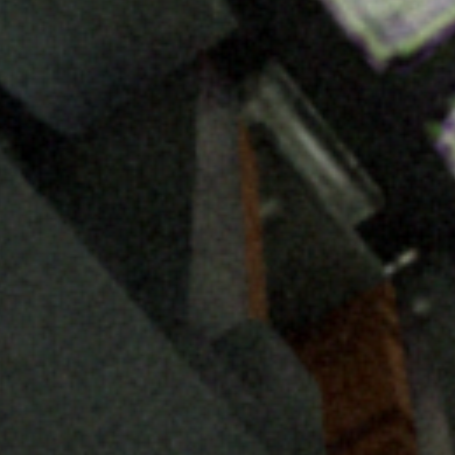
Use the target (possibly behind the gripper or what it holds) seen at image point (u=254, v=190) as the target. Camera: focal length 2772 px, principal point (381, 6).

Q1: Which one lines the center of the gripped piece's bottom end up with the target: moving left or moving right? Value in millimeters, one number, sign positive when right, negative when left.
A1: 2.4
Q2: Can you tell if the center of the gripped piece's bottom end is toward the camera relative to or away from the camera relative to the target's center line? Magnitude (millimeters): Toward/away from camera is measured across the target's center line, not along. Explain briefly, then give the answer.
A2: Leading end at (235, 252), target at (254, 190)
Gap along the axis ≈ 2.6 mm
Pushed straight on, it lands at (230, 233)
Its miss has a component of 35.4 px away from the camera
Scale that way ≈ 12.23 px/mm
Offset = 35.4 / 12.23 = 2.9 mm
So: Away, 2.9 mm
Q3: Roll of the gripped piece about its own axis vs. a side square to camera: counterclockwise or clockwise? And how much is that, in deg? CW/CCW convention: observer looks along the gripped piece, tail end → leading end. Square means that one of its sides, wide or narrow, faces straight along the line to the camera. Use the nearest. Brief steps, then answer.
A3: Across its leading end, its midline runs from (145, 308) to (327, 196)
Square to the camera, that would run from (124, 257) to (346, 247)
So it's rolled about 33° counterclockwise
So: Counterclockwise, 33 deg
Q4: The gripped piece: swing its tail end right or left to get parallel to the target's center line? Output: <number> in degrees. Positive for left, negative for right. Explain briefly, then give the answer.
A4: Leading end at (235, 252)
10 mm back along its center line: (238, 334)
If it were straight, that would be at (256, 332)
The difference has a component of 17.9 px left
At about 15.23 px/mm, that's 17.9 / 15.23 = 1.2 mm
Its tail end leans asin(1.2 / 10) = 7° that way, so its leading end points right
So: -7
